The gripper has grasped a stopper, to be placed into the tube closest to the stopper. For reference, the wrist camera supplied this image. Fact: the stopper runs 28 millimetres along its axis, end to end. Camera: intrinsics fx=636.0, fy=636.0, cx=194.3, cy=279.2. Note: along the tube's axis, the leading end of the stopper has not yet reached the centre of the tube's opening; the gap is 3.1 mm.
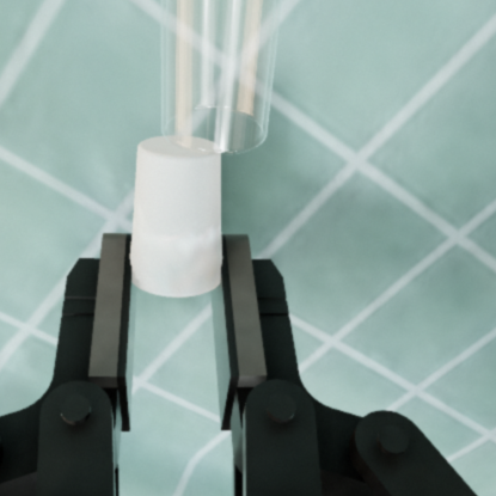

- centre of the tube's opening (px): (214, 130)
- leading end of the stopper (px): (179, 144)
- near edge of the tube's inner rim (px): (214, 153)
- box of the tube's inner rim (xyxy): [165, 110, 262, 153]
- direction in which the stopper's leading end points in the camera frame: [0.04, -0.89, -0.45]
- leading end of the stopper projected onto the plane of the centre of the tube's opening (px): (179, 129)
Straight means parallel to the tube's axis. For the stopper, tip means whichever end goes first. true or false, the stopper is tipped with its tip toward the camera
false
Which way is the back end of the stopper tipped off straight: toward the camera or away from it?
The back end is tipped toward the camera.
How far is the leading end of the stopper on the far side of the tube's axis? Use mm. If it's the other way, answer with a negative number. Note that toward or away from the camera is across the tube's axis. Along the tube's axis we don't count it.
-0.2
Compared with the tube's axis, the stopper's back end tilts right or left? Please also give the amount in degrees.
0 degrees
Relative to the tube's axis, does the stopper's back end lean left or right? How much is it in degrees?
0 degrees
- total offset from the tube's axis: 6.5 mm
